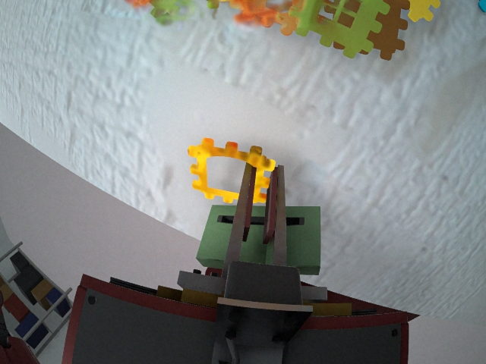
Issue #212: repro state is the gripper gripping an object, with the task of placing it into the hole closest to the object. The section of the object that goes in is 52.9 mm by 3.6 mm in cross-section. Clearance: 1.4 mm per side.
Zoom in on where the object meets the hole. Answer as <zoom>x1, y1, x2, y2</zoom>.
<zoom>170, 100, 410, 340</zoom>
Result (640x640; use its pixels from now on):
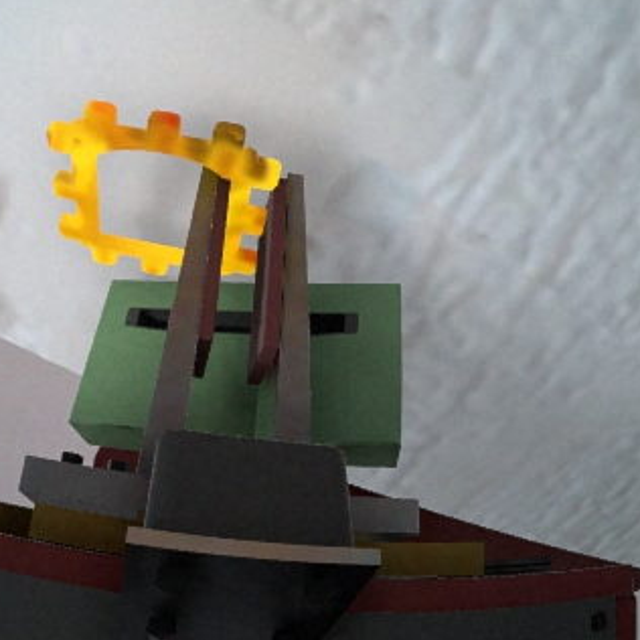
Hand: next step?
Swing the object's back end 15° left and 5° away from the camera, pivoting on its leading end. Move the object 16.2 mm right and 20.7 mm towards the camera. Then push it straight in.
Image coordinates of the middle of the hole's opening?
x=237, y=322
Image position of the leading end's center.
x=155, y=271
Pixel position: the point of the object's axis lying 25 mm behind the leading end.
x=158, y=208
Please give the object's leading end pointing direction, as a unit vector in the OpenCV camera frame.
[-0.08, 0.67, 0.73]
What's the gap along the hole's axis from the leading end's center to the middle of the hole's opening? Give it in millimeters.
6.5 mm
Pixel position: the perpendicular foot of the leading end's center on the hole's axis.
x=233, y=308
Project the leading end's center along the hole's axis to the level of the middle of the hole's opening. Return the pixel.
x=160, y=285
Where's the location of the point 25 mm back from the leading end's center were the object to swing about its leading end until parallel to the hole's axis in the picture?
x=129, y=208
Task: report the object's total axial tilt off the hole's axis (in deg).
16
